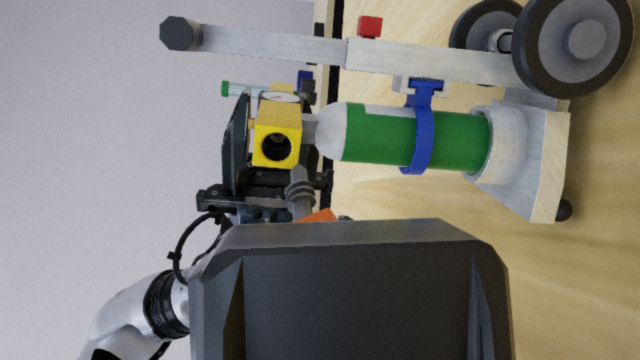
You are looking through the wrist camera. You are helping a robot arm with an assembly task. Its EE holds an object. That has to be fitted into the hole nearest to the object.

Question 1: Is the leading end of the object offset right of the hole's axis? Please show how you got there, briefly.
Leading end at (298, 165), hole at (276, 147)
Gap along the axis ≈ 2.9 mm
Pushed straight in, it lands at (298, 163)
Its miss has a component of 21.3 px right
Scale that way ≈ 2.3 px/mm
Offset = 21.3 / 2.3 = 9.3 mm
So: Yes

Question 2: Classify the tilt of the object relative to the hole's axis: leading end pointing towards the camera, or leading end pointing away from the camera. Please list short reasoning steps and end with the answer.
Leading end at (298, 165)
30 mm back along its center line: (301, 214)
If it were straight, that would be at (300, 197)
The difference has a component of 18.4 px away from the camera
At about 2.34 px/mm, that's 18.4 / 2.34 = 7.9 mm
Its tail end leans asin(7.9 / 30) = 15° that way, so its leading end points towards the camera
So: Towards

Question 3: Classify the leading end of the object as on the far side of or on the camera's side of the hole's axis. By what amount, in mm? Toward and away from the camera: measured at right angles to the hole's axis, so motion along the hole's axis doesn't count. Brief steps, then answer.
Leading end at (298, 165), hole at (276, 147)
Gap along the axis ≈ 2.9 mm
Pushed straight in, it lands at (298, 163)
Its miss has a component of 15.8 px away from the camera
Scale that way ≈ 2.14 px/mm
Offset = 15.8 / 2.14 = 7.4 mm
So: 7.4 mm to the far side
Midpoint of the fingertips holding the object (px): (303, 221)
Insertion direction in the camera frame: [-0.07, -0.42, 0.90]
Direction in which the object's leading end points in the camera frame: [-0.08, -0.64, 0.76]
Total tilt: 15°
